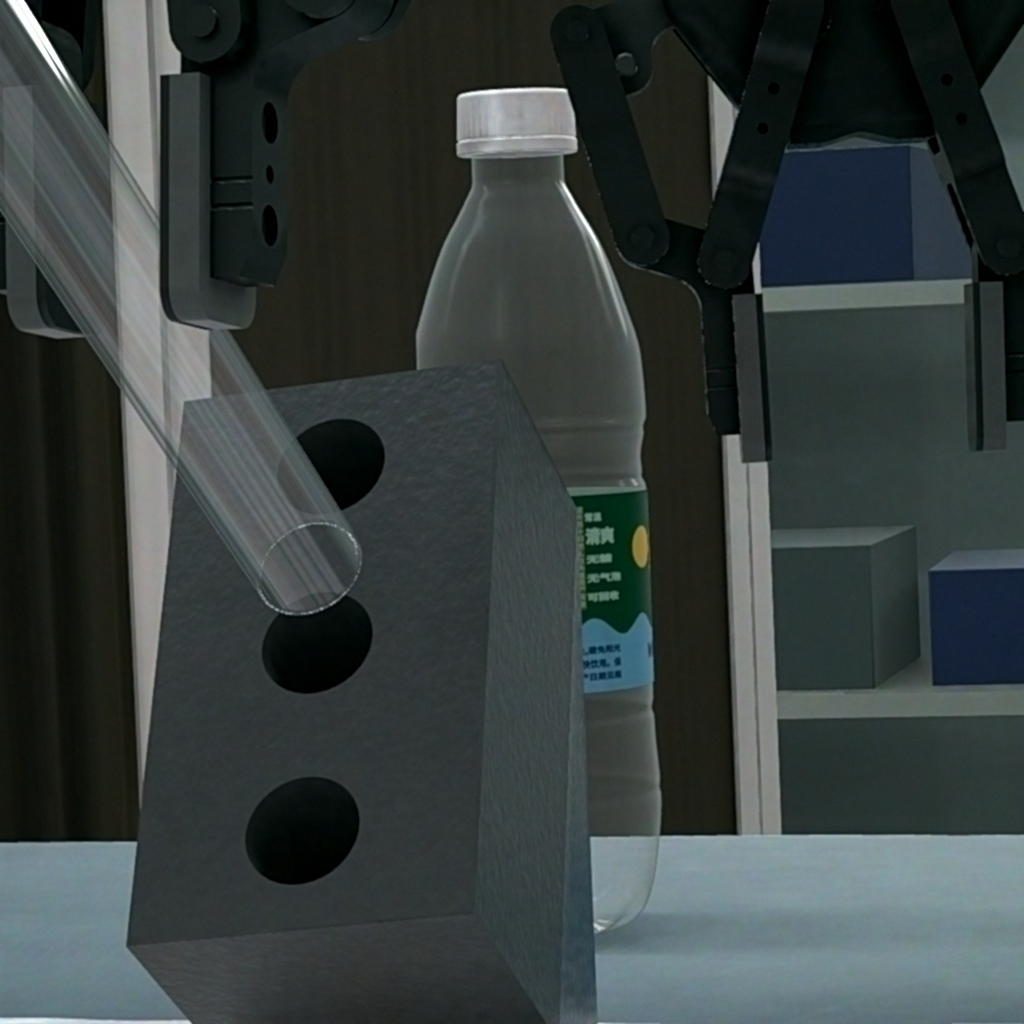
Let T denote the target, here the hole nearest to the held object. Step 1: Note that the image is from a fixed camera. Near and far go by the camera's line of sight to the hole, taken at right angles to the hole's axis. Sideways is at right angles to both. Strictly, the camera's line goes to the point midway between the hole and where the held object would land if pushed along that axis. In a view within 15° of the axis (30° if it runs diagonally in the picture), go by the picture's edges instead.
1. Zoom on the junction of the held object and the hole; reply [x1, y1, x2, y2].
[0, 420, 530, 950]
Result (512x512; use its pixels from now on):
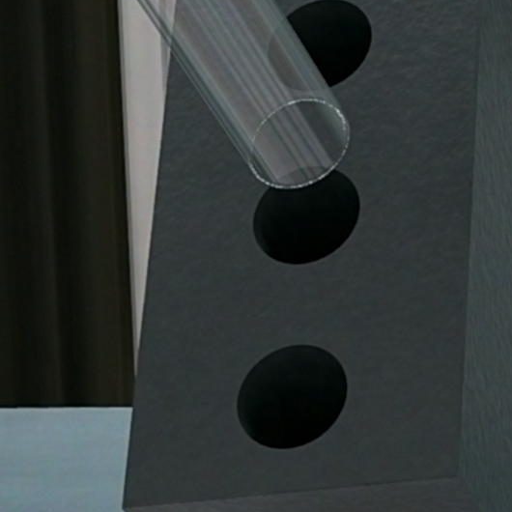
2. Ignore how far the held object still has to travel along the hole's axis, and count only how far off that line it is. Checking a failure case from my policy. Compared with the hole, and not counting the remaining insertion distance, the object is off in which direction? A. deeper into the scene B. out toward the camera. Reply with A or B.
A
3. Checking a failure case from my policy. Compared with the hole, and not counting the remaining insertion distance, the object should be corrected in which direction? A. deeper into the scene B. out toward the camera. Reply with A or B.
B
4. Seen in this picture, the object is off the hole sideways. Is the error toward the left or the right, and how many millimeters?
Toward the right, 5.9 mm
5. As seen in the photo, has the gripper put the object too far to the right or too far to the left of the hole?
It has put it too far to the right.
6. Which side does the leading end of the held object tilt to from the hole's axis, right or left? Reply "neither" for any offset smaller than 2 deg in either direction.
neither
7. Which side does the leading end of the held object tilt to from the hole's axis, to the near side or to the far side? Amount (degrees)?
near side, 1 deg
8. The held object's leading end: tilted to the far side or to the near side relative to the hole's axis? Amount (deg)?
near side, 1 deg
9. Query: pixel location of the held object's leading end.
[299, 142]
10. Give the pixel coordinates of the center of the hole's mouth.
[306, 214]
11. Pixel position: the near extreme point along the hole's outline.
[330, 253]
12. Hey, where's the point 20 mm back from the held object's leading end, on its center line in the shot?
[260, 83]
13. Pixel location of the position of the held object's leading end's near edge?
[322, 178]
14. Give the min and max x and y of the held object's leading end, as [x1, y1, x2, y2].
[248, 96, 350, 189]
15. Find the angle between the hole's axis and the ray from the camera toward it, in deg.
36 deg
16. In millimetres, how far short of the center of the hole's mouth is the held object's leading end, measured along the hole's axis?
13.2 mm
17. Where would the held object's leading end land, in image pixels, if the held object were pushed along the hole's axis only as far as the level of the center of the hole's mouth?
[322, 179]
